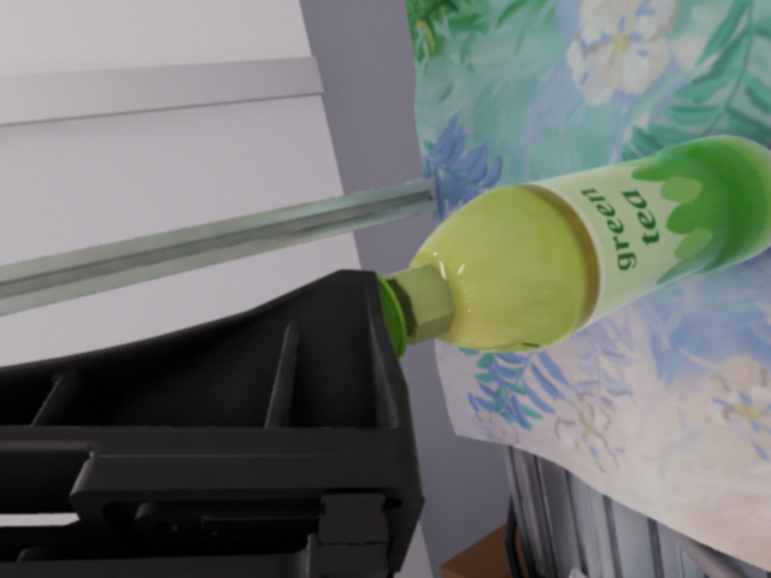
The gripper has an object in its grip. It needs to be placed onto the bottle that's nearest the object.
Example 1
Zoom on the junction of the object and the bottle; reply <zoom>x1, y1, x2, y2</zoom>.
<zoom>320, 270, 460, 410</zoom>
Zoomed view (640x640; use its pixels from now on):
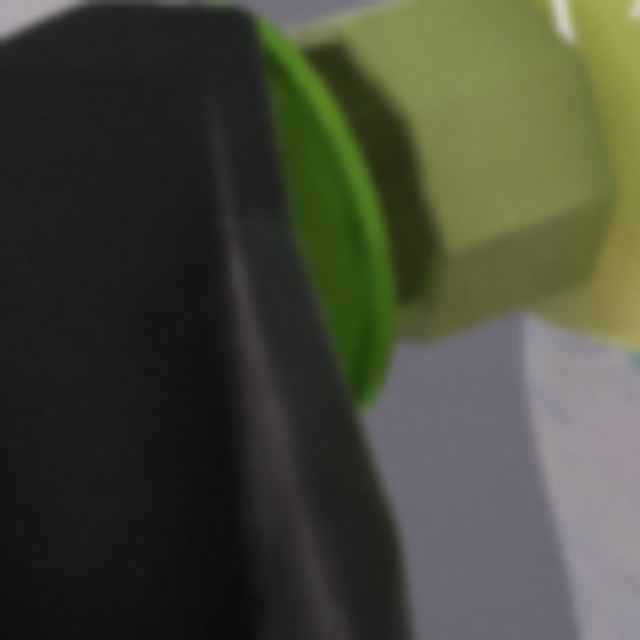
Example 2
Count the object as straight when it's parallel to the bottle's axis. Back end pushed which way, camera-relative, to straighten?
Away from the camera.
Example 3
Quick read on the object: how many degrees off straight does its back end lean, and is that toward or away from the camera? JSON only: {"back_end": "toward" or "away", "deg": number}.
{"back_end": "toward", "deg": 5}
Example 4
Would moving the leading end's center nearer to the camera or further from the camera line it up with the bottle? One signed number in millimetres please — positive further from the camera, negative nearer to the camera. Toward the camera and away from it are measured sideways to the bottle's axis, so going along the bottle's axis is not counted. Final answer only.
0.1
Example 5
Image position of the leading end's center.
(263, 215)
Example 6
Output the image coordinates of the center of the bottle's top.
(349, 185)
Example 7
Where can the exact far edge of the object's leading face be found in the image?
(172, 246)
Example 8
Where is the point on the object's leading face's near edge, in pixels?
(372, 177)
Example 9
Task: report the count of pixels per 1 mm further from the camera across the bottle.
5.7
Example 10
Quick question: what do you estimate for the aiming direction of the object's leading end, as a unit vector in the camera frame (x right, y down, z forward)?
[0.83, -0.26, 0.50]
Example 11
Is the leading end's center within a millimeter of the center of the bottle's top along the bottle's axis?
No
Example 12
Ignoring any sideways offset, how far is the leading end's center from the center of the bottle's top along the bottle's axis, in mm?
7.6 mm
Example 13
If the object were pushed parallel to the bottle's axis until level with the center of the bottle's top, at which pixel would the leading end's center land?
(350, 185)
